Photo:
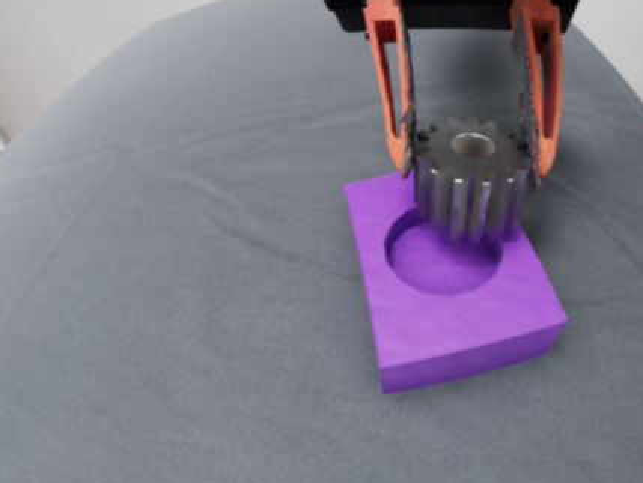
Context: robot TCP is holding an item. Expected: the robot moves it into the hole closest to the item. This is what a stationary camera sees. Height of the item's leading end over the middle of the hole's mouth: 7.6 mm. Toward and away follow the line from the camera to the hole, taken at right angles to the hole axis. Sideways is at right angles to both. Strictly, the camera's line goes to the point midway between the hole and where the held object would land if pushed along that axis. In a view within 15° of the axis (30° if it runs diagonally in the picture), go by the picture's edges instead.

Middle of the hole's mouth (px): [443, 243]
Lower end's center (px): [467, 203]
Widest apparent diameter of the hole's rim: 118 px
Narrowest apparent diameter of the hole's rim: 94 px
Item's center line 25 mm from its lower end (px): [472, 147]
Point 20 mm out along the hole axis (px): [444, 204]
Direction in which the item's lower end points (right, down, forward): [0.28, 0.68, 0.67]
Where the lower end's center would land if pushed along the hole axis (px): [466, 217]
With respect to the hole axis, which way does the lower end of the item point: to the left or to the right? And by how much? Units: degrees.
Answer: Left, 2 deg
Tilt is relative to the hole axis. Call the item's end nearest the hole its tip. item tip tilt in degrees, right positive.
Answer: -2
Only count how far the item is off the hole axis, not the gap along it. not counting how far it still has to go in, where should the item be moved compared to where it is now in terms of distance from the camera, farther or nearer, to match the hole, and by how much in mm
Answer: nearer, 14.4 mm
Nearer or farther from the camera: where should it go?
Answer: nearer
